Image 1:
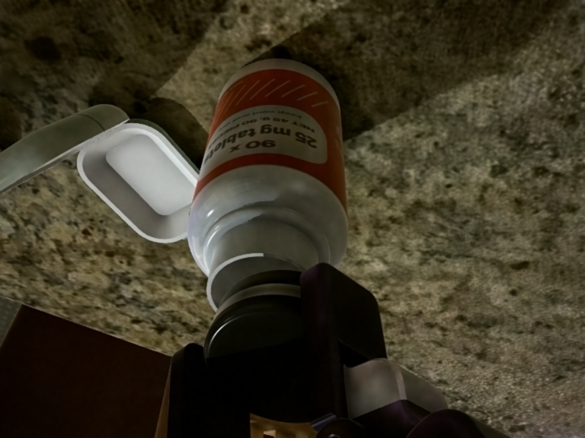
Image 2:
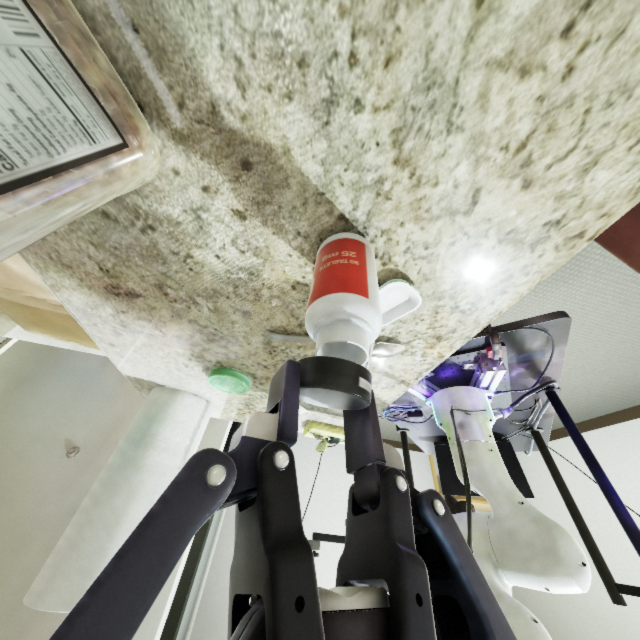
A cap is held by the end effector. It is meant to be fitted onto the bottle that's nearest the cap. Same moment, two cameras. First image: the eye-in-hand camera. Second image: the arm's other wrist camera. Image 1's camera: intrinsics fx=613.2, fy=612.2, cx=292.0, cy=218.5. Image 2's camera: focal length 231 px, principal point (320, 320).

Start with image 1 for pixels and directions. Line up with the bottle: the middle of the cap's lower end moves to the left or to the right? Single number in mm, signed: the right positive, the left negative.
-8.5

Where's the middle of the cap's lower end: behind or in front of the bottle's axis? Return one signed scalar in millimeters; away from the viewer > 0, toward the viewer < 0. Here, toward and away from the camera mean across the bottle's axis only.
-3.0

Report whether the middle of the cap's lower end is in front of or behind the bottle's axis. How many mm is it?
3.0 mm in front

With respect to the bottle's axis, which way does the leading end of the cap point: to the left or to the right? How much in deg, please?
8 deg right

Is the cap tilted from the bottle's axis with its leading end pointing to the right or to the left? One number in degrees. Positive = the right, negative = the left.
8

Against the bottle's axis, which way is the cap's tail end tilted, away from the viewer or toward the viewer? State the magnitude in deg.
6 deg toward

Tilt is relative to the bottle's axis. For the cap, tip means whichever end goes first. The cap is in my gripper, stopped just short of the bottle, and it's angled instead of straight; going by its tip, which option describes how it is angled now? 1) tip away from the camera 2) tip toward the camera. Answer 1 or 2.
1
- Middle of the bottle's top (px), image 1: (262, 294)
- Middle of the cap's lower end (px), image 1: (292, 330)
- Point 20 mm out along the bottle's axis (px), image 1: (257, 351)
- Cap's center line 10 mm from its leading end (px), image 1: (285, 357)
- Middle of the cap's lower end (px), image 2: (332, 372)
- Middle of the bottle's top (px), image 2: (341, 356)
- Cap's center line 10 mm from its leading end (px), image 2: (330, 391)
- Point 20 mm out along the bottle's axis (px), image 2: (340, 388)
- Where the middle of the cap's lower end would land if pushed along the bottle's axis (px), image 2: (334, 348)
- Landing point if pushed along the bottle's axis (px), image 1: (293, 289)
